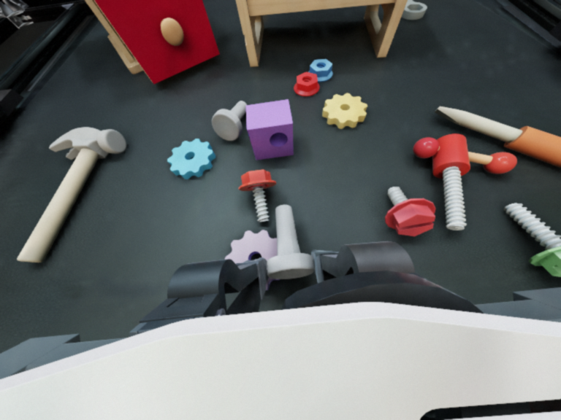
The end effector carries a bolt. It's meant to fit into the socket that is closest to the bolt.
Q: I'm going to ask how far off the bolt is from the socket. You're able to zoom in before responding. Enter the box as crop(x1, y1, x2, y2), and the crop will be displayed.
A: crop(180, 90, 370, 280)
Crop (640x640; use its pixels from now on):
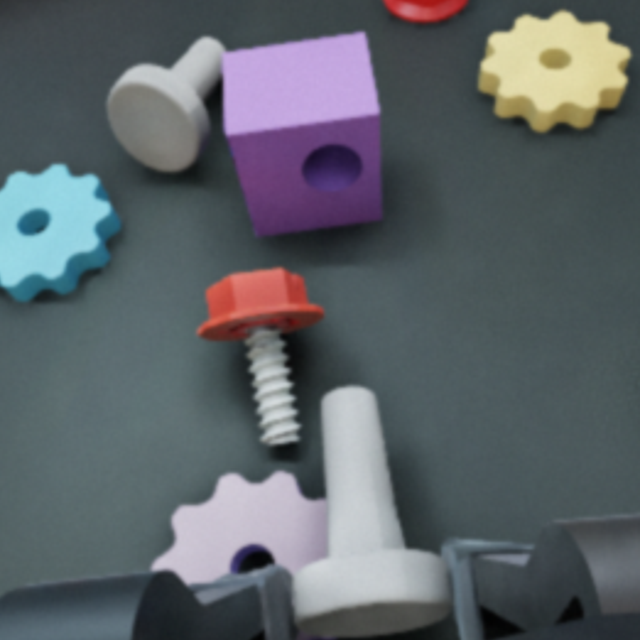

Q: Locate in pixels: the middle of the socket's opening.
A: (332, 169)

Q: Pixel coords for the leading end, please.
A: (348, 401)

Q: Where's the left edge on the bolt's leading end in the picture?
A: (320, 404)

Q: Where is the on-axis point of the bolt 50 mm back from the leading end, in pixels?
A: (371, 597)

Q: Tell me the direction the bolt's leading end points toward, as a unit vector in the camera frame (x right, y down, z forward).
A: [-0.09, -0.85, 0.52]

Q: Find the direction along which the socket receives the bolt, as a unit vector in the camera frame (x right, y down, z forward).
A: [-0.10, -0.90, 0.42]

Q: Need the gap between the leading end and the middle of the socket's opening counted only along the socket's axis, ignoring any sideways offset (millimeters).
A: 76 mm

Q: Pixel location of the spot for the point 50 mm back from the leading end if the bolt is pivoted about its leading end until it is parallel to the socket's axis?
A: (373, 602)

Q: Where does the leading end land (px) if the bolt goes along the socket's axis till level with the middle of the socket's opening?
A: (321, 180)

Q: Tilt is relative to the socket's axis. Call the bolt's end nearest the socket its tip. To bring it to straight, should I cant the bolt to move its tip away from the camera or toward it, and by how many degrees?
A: Tip toward the camera, 7°

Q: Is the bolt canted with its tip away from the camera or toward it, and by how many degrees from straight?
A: Tip away from the camera, 7°

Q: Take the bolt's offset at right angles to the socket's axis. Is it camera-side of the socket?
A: No.

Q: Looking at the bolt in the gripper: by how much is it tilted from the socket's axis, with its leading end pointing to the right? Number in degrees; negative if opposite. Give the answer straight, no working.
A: 0
